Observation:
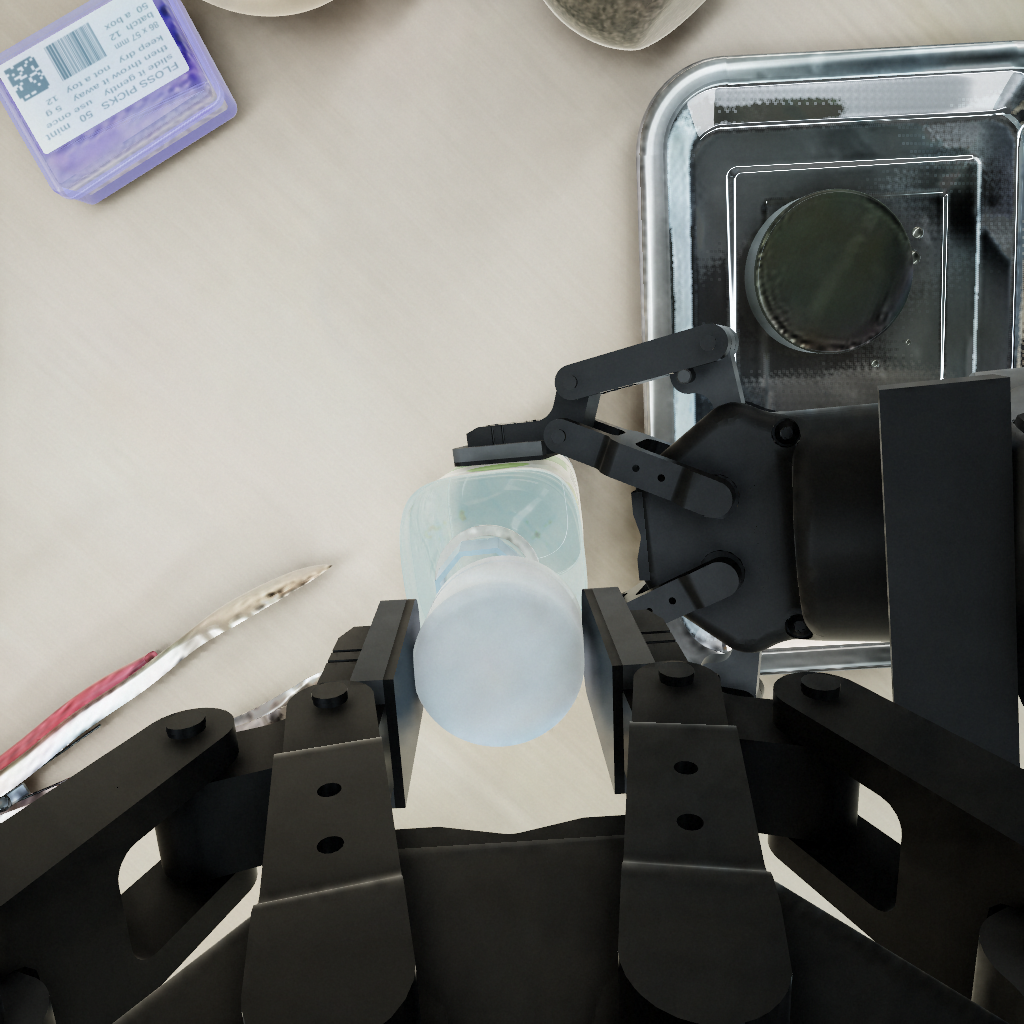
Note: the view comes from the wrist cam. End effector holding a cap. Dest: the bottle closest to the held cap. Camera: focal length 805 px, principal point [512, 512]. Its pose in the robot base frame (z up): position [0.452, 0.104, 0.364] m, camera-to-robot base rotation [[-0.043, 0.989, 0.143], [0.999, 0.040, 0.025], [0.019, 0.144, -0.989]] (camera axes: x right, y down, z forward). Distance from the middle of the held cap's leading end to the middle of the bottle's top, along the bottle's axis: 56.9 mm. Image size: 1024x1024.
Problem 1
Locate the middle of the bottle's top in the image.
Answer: [483, 595]

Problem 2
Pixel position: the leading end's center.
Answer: [505, 631]

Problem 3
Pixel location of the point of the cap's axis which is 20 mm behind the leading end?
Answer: [507, 667]

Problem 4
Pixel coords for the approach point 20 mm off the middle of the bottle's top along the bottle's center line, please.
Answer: [482, 614]

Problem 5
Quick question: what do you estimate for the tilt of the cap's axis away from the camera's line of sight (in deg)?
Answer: 19 degrees

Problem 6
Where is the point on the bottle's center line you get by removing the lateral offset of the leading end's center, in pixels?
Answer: [479, 663]

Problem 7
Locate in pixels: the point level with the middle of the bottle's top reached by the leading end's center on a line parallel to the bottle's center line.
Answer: [503, 570]

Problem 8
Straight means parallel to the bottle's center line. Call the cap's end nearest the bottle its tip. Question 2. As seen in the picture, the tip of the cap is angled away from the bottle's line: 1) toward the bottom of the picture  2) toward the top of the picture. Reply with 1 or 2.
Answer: 2

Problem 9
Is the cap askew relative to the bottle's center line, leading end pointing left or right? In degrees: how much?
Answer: Left, 1 degree

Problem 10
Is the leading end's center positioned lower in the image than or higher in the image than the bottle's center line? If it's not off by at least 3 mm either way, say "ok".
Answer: Higher

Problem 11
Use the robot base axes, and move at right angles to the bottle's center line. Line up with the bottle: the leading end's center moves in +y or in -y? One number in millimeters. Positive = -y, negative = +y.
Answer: 5.0

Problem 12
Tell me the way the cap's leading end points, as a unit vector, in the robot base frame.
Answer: [-0.04, -0.01, -1.00]

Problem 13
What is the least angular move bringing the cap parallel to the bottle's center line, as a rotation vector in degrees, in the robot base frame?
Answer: [1, -2, 0]

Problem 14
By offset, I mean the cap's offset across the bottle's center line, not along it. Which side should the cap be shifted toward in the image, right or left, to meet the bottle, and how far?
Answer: Left, 5.3 mm
